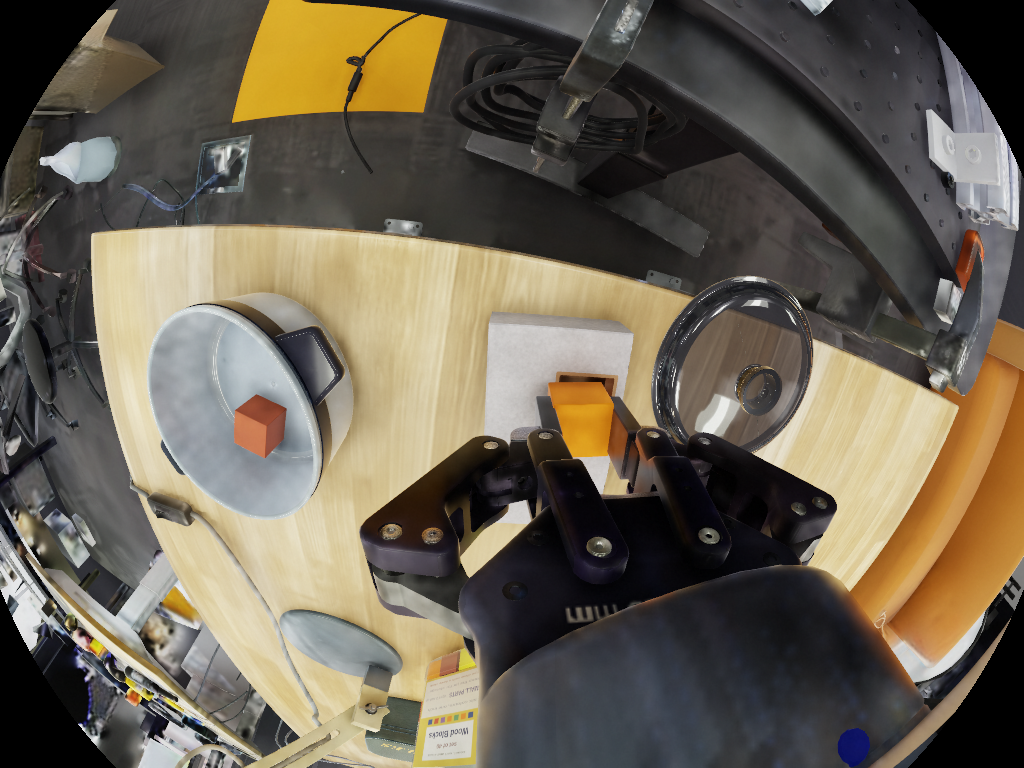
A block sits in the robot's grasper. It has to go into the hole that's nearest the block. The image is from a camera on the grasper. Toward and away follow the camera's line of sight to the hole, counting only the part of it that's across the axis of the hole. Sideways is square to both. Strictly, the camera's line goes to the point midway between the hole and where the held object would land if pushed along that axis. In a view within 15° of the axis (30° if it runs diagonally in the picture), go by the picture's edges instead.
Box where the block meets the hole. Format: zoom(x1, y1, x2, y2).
zoom(480, 330, 620, 470)
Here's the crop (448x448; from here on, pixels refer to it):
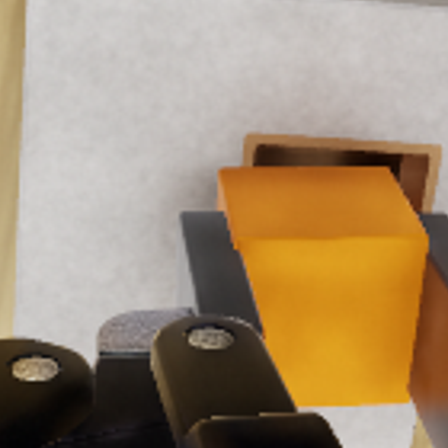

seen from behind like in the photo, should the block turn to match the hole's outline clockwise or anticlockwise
clockwise

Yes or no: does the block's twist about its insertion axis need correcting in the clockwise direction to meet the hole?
Yes

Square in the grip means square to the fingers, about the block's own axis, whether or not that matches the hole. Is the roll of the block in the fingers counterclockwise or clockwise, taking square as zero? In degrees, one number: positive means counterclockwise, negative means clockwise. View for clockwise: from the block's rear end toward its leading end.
+1.5

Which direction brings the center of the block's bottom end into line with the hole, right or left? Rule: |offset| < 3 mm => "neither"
right

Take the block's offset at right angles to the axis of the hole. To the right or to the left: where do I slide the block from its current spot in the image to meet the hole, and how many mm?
To the right, 5.4 mm

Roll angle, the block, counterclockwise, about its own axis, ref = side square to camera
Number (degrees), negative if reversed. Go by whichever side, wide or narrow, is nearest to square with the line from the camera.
-20.6

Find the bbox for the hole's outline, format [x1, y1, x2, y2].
[235, 143, 431, 315]

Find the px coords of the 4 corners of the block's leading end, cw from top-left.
(217, 165), (388, 164), (374, 319), (212, 322)

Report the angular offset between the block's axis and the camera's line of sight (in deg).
26.5 deg

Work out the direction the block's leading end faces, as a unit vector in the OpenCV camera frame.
[0.00, -0.37, 0.93]

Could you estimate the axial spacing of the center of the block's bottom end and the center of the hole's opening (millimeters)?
1.2 mm

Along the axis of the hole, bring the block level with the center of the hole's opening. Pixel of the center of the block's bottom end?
(298, 242)

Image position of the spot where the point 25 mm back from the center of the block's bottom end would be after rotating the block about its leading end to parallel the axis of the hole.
(325, 324)

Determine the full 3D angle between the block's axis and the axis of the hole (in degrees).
0.3 deg
